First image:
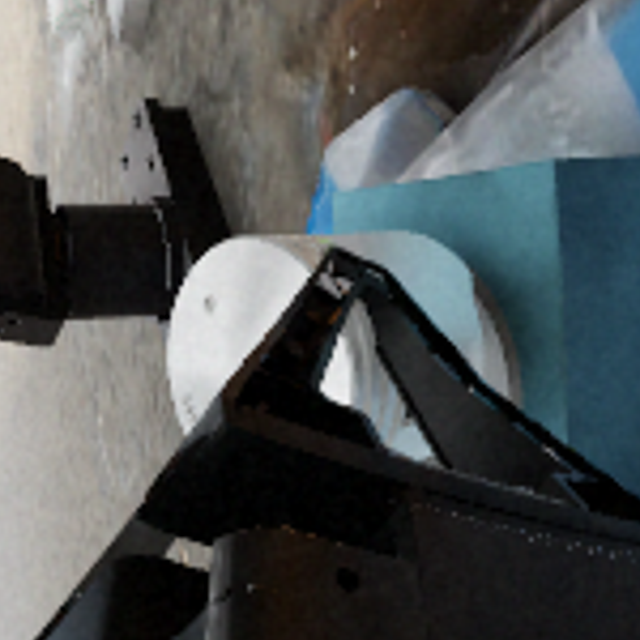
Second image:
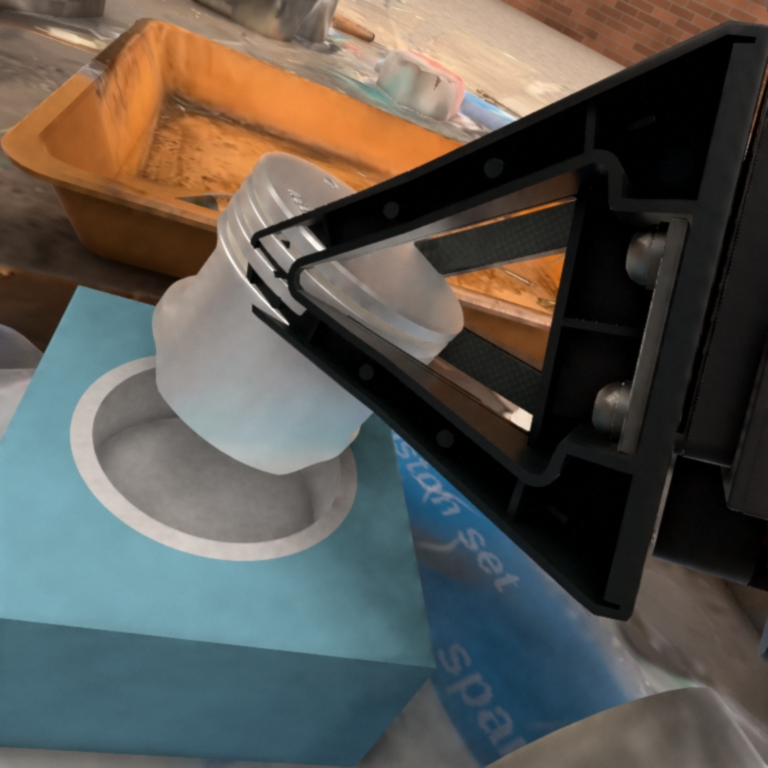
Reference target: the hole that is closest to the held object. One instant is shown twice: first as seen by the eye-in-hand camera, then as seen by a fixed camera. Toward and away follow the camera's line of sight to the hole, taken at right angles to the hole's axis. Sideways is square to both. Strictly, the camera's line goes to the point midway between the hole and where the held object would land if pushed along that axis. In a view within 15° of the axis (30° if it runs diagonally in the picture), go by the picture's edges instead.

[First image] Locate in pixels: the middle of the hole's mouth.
[430, 380]

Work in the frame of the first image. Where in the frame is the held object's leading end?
[397, 346]

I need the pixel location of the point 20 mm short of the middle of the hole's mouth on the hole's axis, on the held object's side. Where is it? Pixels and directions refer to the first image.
[359, 393]

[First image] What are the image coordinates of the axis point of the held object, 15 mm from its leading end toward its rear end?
[355, 354]

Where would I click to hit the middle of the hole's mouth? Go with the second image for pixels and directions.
[225, 442]

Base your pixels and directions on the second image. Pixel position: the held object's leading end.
[248, 384]

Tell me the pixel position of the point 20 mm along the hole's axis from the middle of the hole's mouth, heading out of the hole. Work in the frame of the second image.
[249, 377]

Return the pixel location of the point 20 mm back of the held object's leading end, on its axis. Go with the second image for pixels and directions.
[297, 325]

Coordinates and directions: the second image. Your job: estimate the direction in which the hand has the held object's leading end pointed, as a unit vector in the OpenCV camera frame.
[-0.64, 0.66, 0.39]

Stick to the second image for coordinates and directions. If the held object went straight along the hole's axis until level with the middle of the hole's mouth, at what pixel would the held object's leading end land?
[236, 416]

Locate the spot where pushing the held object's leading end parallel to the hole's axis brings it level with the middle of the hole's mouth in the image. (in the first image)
[433, 340]

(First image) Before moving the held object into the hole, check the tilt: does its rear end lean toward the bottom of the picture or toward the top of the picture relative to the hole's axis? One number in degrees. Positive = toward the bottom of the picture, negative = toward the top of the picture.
+2

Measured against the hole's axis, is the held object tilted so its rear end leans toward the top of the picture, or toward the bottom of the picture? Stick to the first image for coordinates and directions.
down

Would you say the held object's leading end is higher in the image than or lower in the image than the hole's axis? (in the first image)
higher

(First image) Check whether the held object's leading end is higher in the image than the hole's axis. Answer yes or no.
yes

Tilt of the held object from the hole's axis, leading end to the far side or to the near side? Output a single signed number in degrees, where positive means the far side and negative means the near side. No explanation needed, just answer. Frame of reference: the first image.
+17

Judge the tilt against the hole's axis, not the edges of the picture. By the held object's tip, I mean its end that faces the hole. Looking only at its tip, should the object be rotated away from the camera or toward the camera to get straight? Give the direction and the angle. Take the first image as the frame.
Toward the camera, 17°
